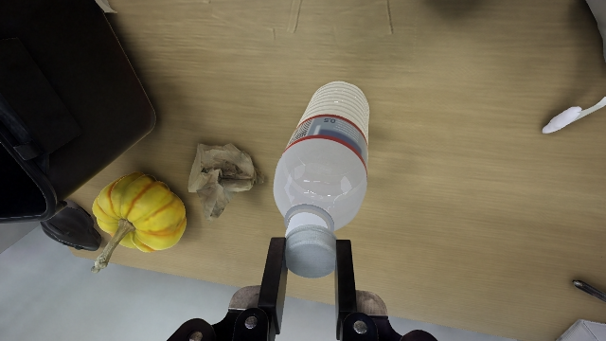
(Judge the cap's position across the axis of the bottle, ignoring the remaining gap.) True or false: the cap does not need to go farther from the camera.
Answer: False

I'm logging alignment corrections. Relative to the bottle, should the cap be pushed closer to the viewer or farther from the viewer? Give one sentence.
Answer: It should be pushed farther from the viewer.

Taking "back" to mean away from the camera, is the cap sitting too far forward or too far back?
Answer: too far forward

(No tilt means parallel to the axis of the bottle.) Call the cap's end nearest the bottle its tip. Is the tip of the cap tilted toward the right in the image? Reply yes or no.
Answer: no

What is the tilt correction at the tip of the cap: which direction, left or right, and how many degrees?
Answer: Right, 7°

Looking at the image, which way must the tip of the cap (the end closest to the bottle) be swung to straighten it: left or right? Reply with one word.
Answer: right

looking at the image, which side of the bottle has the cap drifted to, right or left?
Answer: right

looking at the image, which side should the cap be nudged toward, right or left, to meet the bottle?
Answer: left

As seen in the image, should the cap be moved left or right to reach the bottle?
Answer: Left

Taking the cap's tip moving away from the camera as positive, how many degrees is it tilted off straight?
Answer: 2°
